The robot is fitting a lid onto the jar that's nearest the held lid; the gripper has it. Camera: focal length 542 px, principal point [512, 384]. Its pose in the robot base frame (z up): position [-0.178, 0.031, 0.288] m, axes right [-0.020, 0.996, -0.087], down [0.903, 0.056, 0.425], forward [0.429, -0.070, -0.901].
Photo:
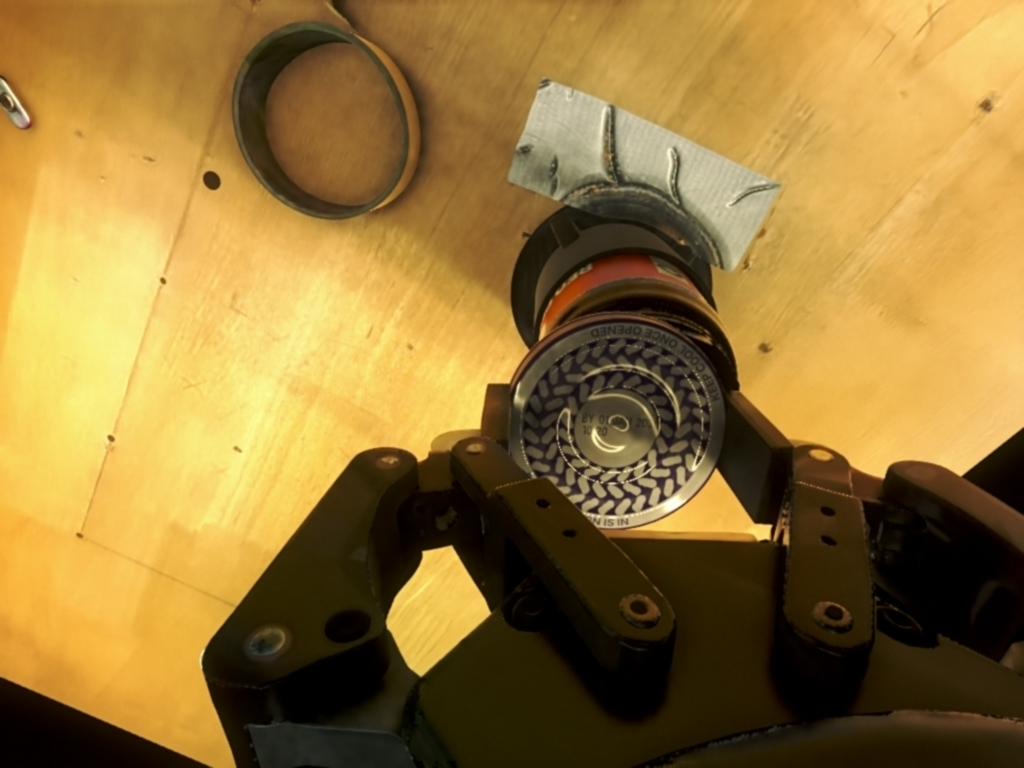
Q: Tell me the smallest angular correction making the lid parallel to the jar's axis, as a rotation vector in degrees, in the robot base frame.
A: [5, 11, 0]

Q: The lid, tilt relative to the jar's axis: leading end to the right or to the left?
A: left

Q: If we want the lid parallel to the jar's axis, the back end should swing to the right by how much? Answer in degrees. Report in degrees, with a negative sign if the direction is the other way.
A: -8

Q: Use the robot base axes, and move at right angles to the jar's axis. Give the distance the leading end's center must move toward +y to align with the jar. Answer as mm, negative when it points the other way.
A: 11.1

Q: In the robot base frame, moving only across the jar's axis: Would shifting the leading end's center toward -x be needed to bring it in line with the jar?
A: no

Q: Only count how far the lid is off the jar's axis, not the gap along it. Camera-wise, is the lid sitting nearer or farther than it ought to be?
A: nearer

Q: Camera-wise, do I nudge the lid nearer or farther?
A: farther

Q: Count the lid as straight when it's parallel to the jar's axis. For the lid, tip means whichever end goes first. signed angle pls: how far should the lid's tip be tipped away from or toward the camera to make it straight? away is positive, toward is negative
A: -9°

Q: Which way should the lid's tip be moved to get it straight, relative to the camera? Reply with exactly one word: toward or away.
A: toward

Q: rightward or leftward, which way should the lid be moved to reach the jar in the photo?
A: rightward

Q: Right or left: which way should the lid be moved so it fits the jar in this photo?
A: right

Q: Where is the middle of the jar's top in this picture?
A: [643, 415]

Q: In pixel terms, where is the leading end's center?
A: [610, 420]

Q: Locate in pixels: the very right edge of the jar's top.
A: [741, 395]

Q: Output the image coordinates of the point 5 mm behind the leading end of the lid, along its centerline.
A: [613, 425]

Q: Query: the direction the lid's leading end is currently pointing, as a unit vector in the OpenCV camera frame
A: [0.00, -0.25, 0.97]

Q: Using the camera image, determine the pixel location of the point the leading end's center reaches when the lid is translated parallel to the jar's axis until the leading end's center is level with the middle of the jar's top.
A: [608, 408]

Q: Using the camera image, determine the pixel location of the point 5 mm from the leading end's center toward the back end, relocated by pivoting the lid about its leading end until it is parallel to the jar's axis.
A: [611, 428]
